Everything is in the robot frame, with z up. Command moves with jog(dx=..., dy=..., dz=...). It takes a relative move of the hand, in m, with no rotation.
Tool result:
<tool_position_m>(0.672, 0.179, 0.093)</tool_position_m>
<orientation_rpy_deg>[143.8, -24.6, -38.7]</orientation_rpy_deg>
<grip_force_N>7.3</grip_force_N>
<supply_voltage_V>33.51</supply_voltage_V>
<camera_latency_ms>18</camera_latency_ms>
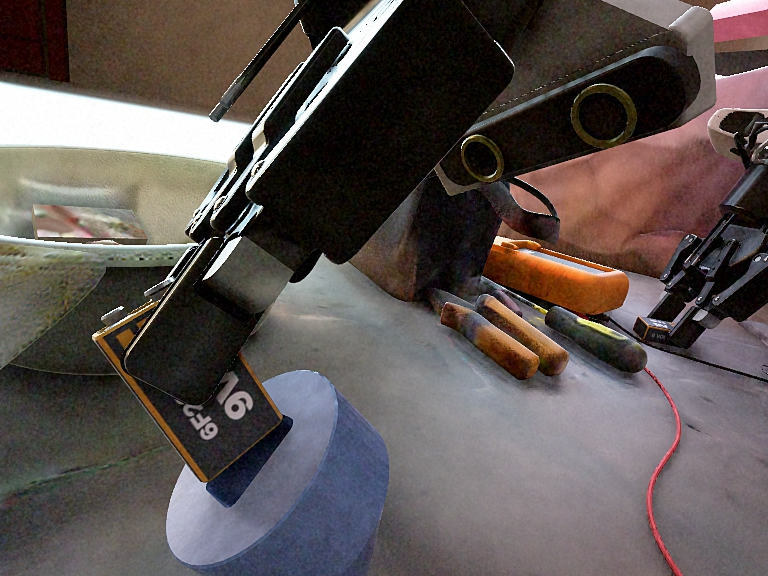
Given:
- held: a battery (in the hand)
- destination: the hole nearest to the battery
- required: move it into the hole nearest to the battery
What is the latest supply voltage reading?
33.51 V
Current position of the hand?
(0.672, 0.179, 0.093)
